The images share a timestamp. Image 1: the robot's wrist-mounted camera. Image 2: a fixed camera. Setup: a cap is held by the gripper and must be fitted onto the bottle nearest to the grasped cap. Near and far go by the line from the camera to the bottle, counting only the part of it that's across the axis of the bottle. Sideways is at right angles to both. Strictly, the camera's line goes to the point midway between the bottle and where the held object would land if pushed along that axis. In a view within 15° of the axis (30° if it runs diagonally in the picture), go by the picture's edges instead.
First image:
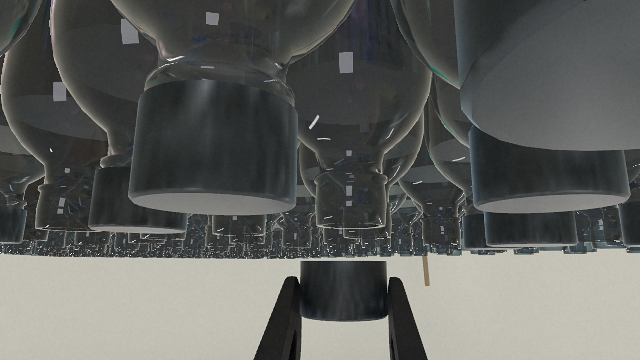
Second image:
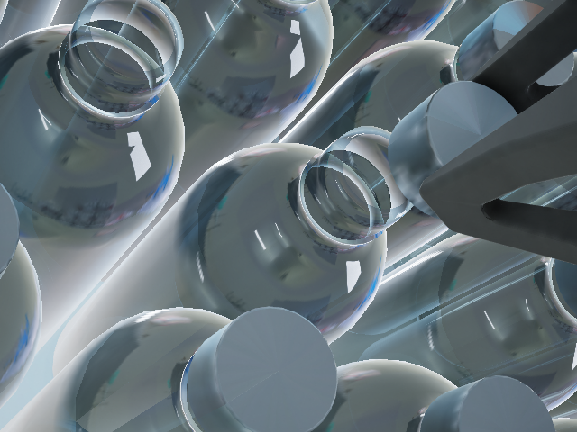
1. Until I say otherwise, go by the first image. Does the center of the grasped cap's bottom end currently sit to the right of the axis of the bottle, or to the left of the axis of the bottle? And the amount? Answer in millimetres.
Left, 2.7 mm

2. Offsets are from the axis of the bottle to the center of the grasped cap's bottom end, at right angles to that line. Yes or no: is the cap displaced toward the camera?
Yes

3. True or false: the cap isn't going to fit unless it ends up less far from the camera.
False

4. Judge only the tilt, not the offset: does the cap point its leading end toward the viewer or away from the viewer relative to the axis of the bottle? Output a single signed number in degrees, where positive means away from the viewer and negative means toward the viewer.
0

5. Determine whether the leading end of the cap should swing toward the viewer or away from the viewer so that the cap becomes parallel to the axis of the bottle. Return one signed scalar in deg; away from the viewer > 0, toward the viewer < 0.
0
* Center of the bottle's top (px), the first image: (350, 225)
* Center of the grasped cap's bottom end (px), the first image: (343, 261)
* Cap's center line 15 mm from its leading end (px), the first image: (343, 309)
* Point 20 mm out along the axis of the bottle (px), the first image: (351, 284)
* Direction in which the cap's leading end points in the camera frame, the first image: [0.00, -0.98, 0.21]
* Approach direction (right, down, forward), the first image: [0.01, -0.98, 0.21]
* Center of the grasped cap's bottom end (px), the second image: (439, 165)
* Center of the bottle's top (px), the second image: (378, 171)
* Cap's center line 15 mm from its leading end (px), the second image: (475, 139)
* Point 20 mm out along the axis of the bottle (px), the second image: (421, 136)
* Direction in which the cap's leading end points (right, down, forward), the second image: [-0.42, 0.35, 0.84]
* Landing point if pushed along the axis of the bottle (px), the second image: (412, 184)
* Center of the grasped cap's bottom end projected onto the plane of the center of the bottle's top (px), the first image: (343, 223)
